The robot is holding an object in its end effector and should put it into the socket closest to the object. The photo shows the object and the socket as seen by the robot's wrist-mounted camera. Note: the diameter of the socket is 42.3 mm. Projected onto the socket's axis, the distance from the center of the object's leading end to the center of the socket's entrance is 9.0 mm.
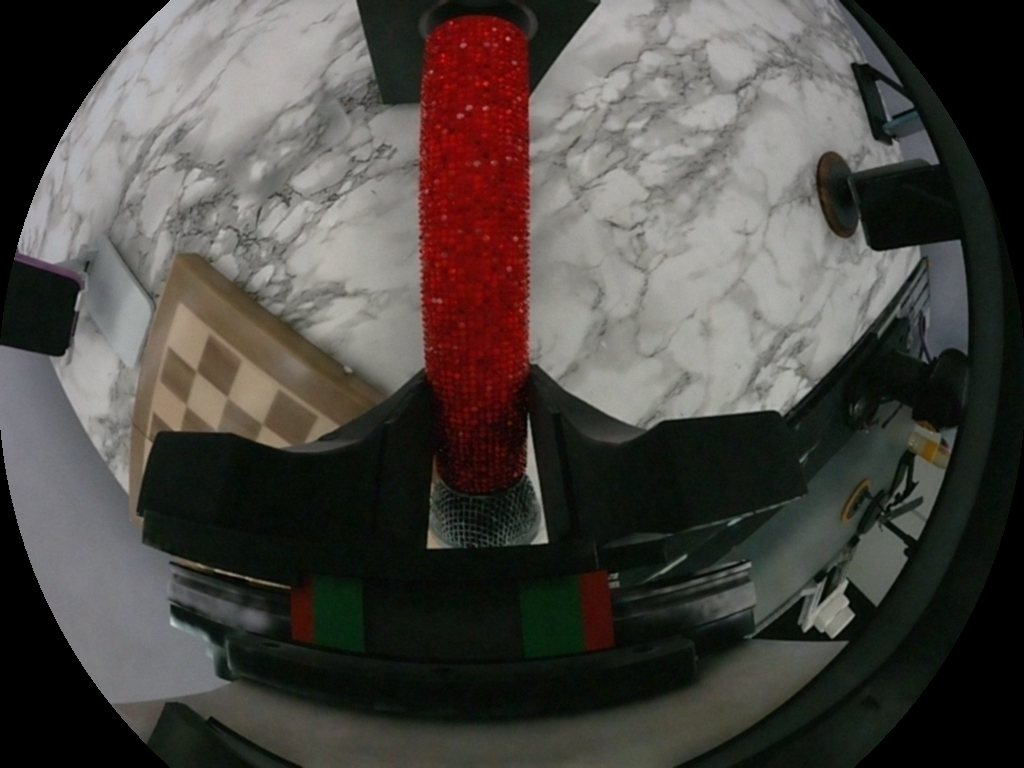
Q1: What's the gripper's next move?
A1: Move the object 0.2 cm further from the camera. Then slide it straight in.
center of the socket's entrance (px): [477, 27]
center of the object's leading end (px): [476, 39]
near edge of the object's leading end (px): [477, 13]
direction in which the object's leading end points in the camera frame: [0.00, -0.94, -0.34]
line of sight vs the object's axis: 54 degrees
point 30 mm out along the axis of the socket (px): [475, 82]
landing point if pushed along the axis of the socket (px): [477, 24]
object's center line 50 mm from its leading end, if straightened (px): [473, 145]
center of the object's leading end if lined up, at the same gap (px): [477, 42]
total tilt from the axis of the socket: 1 degree
